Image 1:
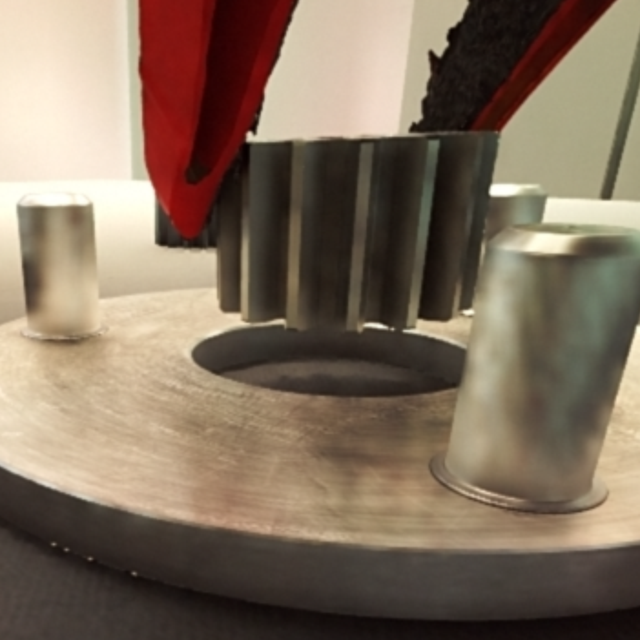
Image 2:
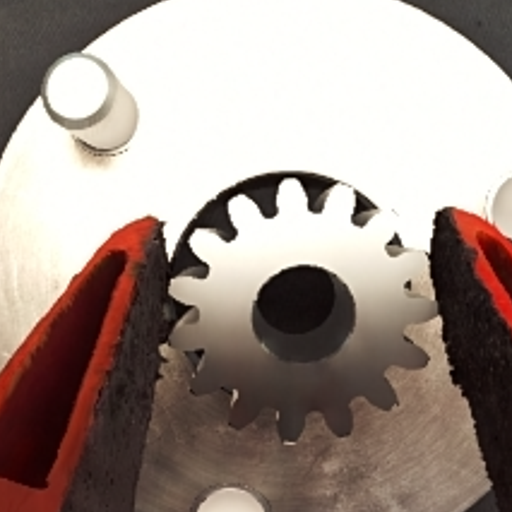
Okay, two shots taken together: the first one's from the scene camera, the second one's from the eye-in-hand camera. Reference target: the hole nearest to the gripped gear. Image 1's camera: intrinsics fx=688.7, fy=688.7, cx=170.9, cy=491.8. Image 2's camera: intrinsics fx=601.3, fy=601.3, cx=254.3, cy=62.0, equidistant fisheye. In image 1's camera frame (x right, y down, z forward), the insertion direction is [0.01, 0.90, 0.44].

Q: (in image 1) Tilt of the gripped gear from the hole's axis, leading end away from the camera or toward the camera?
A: away
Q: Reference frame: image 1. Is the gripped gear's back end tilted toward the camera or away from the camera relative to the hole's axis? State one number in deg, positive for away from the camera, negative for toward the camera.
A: -2
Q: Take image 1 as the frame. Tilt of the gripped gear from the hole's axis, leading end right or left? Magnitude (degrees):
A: right, 1°
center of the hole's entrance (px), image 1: [332, 351]
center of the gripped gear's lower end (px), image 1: [339, 301]
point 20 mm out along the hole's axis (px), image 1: [344, 232]
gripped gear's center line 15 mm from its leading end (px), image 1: [345, 208]
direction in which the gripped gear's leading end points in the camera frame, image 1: [0.04, 0.89, 0.46]
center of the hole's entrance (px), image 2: [290, 290]
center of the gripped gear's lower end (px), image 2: [295, 296]
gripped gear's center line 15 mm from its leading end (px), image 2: [300, 306]
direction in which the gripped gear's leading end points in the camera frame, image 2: [0.02, 0.27, 0.96]
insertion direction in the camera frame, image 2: [-0.02, 0.27, 0.96]
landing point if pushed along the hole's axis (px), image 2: [291, 291]
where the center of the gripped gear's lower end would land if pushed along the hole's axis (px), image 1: [334, 351]
